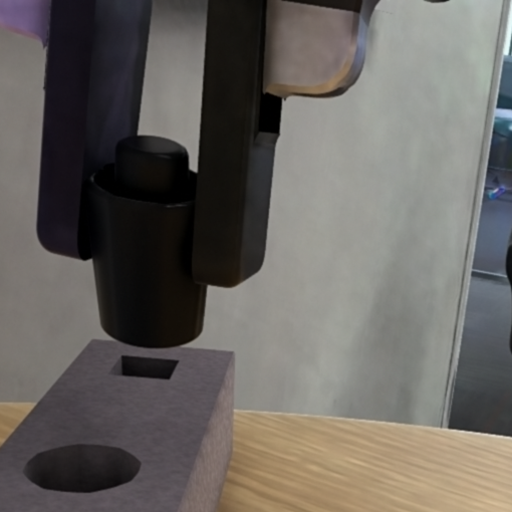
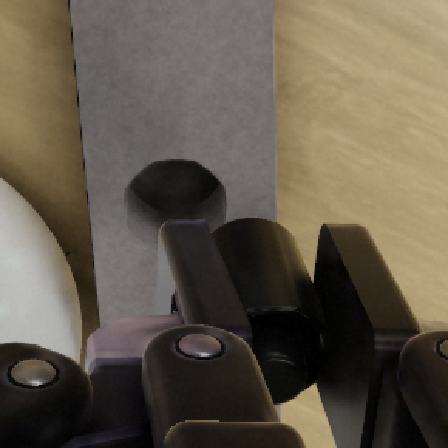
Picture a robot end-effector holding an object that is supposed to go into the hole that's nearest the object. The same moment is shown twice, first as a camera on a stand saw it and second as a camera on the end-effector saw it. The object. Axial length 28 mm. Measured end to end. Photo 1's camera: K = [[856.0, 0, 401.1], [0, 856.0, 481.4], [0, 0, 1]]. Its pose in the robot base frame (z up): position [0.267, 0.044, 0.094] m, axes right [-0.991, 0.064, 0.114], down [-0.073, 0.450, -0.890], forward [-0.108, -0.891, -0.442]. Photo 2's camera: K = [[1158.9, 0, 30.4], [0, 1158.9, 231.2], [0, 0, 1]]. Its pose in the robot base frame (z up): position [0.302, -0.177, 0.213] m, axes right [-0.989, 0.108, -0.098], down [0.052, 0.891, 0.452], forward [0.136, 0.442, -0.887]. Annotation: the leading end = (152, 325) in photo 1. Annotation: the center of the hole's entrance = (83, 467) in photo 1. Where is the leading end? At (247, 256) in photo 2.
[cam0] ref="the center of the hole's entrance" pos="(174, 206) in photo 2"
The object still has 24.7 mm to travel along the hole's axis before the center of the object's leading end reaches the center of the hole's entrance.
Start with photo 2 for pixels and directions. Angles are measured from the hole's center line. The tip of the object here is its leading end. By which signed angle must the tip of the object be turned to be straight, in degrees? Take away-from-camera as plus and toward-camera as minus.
+10°
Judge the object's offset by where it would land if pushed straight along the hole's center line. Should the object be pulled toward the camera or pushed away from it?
pushed
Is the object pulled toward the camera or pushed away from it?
pulled
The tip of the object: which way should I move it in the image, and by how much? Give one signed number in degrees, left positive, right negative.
-2°
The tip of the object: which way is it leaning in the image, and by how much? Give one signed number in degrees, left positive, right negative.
2°
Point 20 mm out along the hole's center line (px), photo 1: (76, 352)
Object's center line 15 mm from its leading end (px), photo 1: (152, 234)
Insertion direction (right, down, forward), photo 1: [-0.11, 0.89, 0.44]
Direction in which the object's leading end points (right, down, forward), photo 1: [-0.17, 0.79, 0.59]
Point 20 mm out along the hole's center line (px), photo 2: (176, 260)
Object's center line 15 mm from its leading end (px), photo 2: (260, 320)
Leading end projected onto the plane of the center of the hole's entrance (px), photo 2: (238, 190)
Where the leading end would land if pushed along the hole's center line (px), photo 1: (154, 465)
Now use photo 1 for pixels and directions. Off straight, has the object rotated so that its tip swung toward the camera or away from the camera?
Away from the camera
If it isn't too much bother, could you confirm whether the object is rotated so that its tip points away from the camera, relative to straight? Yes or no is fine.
Yes
